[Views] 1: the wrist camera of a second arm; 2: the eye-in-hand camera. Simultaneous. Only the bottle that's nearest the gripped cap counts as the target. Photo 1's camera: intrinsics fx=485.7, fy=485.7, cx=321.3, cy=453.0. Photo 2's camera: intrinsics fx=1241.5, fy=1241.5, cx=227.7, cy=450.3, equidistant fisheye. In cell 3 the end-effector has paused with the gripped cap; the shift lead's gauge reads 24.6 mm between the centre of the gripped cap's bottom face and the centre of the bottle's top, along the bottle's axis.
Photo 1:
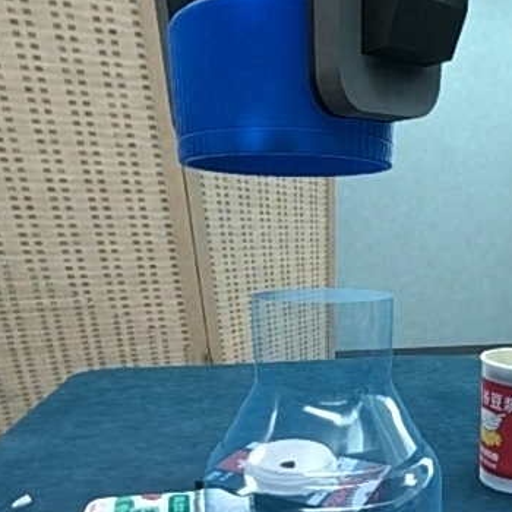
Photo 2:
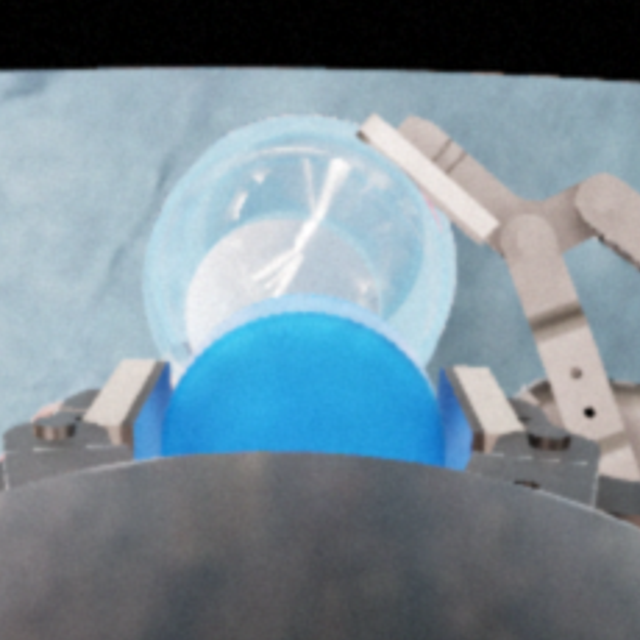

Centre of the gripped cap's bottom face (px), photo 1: [287, 167]
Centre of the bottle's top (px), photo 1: [322, 293]
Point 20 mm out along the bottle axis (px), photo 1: [322, 198]
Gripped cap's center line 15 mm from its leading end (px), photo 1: [285, 71]
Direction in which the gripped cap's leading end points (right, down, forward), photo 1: [-0.01, 0.91, 0.42]
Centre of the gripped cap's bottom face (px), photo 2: [304, 424]
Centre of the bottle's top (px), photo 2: [283, 317]
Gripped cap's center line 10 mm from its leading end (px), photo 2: [303, 439]
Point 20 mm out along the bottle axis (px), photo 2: [276, 336]
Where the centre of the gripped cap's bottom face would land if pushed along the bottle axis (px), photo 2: [309, 391]
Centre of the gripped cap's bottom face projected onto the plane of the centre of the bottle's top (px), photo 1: [291, 300]
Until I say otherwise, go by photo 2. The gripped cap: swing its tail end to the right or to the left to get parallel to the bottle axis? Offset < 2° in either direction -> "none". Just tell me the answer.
none
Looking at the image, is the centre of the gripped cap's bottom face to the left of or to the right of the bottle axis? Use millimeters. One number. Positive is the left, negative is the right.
-4.7
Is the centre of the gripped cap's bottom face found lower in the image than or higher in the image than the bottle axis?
Lower
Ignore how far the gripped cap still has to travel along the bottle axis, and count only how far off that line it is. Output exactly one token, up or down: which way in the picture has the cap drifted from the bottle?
down
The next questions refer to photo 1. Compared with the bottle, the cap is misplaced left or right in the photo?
Left
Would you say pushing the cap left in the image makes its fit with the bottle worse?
Yes
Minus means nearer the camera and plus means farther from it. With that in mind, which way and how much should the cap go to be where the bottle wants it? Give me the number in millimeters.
+11.7 mm
